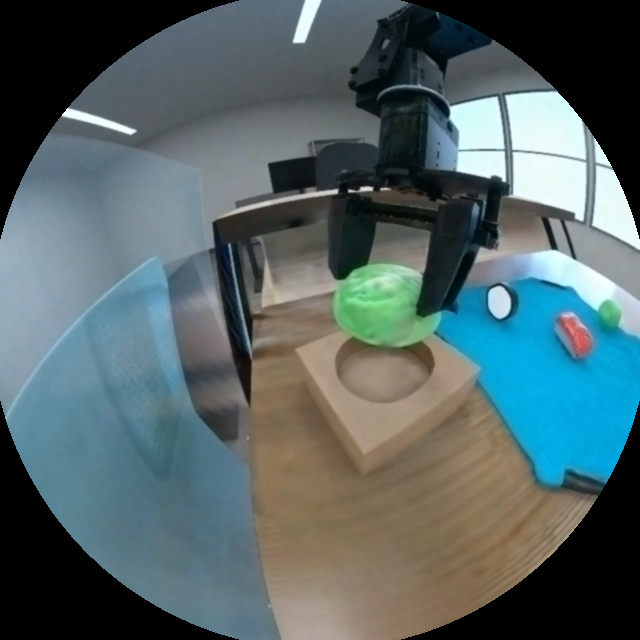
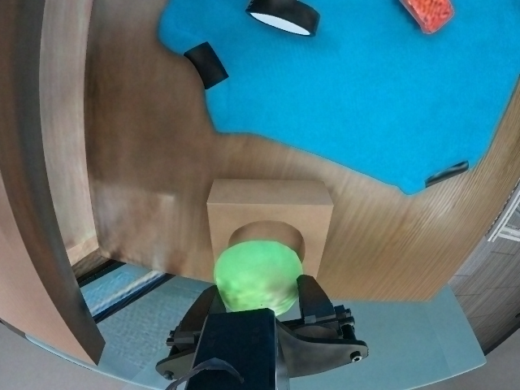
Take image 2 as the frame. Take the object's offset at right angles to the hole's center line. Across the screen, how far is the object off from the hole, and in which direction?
6.1 mm to the left
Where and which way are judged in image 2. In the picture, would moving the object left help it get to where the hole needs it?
No
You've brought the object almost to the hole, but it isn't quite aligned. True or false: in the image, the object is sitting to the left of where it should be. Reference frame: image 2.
True
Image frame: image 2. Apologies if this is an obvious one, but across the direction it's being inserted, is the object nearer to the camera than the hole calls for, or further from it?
nearer
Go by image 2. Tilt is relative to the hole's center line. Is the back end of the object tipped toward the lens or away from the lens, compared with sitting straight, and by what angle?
Toward the lens, 6°
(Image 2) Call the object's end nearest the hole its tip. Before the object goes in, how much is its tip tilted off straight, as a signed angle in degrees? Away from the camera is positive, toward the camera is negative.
+6°
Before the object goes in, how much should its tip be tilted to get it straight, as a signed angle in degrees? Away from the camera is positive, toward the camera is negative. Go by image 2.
-6°
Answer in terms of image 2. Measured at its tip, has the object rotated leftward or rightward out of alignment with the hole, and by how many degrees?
Leftward, 2°
